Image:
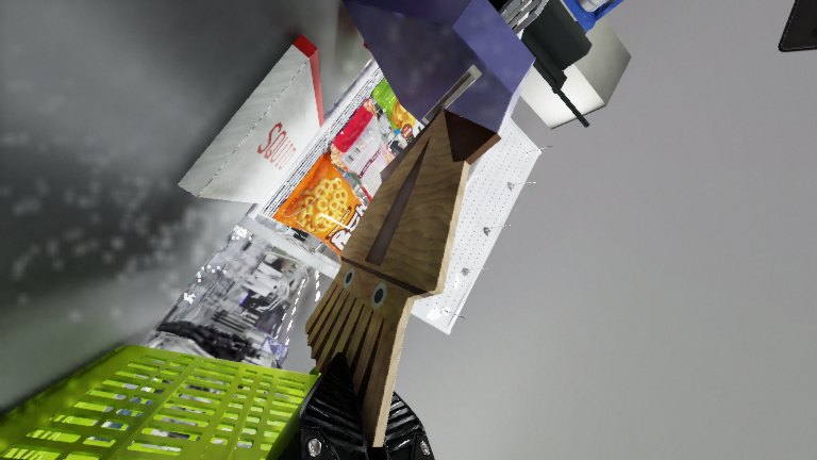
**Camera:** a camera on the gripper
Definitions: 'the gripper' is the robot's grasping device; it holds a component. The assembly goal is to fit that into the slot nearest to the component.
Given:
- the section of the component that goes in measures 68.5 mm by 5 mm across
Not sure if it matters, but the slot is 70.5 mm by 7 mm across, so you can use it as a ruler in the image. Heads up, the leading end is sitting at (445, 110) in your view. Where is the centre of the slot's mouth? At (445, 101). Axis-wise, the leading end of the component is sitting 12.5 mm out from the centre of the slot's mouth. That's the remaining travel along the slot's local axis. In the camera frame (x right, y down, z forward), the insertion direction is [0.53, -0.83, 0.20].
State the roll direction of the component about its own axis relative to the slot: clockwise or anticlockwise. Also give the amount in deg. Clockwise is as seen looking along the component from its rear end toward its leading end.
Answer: clockwise, 12°
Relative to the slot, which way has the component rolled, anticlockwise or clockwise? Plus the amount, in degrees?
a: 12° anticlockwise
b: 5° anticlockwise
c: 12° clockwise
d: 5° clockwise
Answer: c
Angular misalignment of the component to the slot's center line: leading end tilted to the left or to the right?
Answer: left
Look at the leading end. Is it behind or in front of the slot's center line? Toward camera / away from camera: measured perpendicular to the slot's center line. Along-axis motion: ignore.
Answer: in front
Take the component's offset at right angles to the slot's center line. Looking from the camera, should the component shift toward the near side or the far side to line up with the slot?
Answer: Far side
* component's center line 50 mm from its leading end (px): (420, 165)
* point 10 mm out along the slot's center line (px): (439, 110)
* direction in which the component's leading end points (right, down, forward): [0.39, -0.89, 0.21]
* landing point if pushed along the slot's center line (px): (453, 98)
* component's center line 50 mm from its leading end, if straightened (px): (411, 161)
